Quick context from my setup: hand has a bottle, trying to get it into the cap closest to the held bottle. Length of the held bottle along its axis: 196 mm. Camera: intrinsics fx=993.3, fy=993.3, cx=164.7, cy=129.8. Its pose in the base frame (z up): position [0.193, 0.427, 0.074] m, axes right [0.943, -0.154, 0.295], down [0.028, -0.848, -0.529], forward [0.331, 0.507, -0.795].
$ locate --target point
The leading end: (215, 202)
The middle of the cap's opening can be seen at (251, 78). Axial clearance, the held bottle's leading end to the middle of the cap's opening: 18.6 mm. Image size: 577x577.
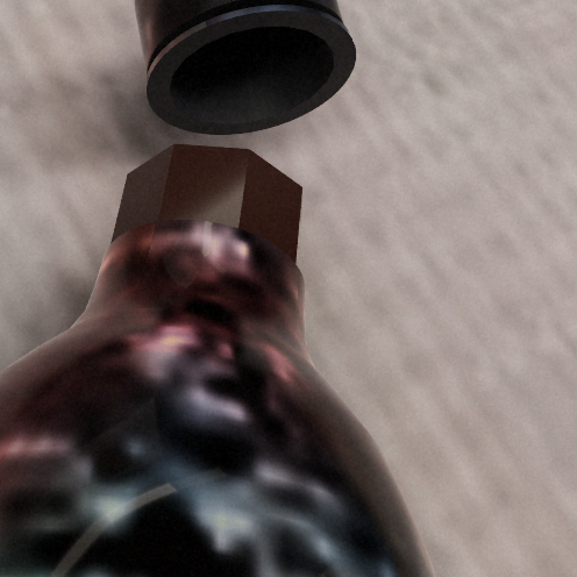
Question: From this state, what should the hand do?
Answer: Tilt the bottle's tail end 16° right and 13° to the far side, pivoting on its leading end. Shift the bottle 8.9 mm right. Then slide it straight in.
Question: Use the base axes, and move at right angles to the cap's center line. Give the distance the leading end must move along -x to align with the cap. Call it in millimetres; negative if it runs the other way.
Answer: -8.0
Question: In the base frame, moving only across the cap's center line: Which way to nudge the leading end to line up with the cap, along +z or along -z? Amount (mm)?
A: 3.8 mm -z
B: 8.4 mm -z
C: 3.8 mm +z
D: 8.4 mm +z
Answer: C
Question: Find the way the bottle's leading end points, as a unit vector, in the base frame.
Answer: [0.34, 0.94, -0.08]
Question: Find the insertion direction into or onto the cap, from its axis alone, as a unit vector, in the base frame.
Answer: [0.00, 1.00, -0.01]
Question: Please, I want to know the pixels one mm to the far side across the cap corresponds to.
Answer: 3.7
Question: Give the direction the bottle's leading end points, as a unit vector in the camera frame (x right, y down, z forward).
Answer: [0.15, -0.74, 0.65]
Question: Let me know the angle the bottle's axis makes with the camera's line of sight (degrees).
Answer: 53
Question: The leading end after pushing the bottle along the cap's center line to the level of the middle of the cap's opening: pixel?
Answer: (192, 90)
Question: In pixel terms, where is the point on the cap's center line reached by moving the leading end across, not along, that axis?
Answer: (279, 189)
